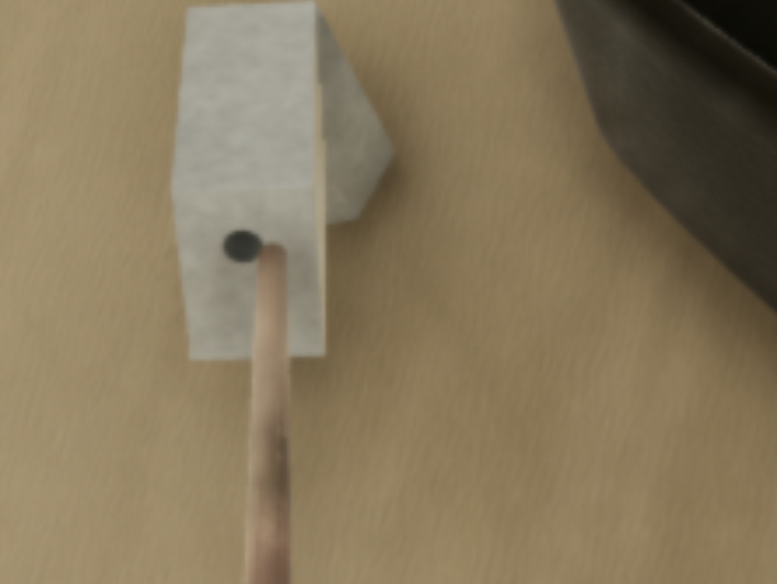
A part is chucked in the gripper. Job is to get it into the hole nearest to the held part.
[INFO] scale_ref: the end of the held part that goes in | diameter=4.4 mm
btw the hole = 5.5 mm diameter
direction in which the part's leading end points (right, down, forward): [0.02, -0.54, 0.84]
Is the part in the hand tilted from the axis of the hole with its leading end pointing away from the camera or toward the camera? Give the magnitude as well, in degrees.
7 degrees away
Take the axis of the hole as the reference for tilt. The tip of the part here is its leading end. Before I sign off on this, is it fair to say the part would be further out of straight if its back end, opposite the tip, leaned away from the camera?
No
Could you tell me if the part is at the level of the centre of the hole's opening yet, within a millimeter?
yes
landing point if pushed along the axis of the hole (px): [272, 250]
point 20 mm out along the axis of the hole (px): [238, 344]
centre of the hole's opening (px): [243, 246]
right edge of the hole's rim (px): [263, 247]
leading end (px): [272, 252]
